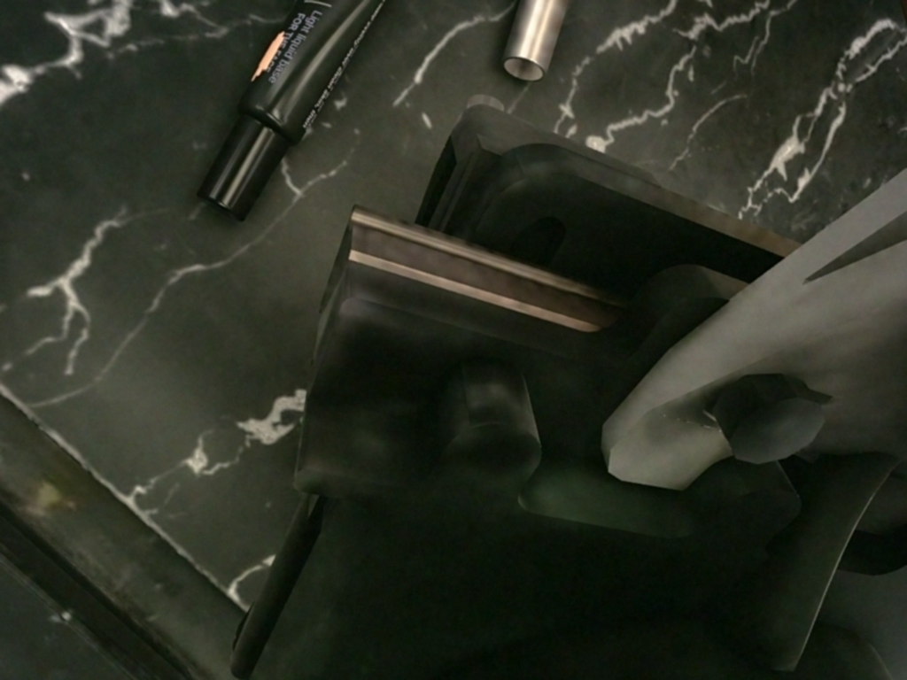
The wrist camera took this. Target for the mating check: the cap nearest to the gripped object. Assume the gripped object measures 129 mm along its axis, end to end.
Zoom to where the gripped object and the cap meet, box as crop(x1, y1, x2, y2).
crop(420, 0, 570, 150)
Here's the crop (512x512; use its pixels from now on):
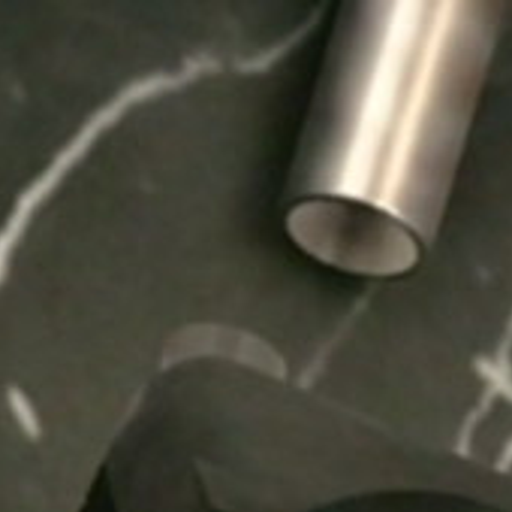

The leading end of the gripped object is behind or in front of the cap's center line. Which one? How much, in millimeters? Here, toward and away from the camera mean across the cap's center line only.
in front, 7.3 mm

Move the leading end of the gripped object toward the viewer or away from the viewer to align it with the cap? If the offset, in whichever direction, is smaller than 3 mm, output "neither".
away

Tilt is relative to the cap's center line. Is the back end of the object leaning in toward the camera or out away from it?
toward

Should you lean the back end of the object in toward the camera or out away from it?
away

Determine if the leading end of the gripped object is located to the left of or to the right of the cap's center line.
left
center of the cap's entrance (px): [351, 238]
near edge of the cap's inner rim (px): [362, 207]
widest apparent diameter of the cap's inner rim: 134 px
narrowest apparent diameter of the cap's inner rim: 64 px
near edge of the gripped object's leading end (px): [233, 326]
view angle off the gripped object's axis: 61.9 degrees
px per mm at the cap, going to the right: 11.3
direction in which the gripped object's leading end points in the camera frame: [0.23, -0.96, 0.13]
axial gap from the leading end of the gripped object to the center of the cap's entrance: 16.5 mm
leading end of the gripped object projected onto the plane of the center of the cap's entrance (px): [282, 172]
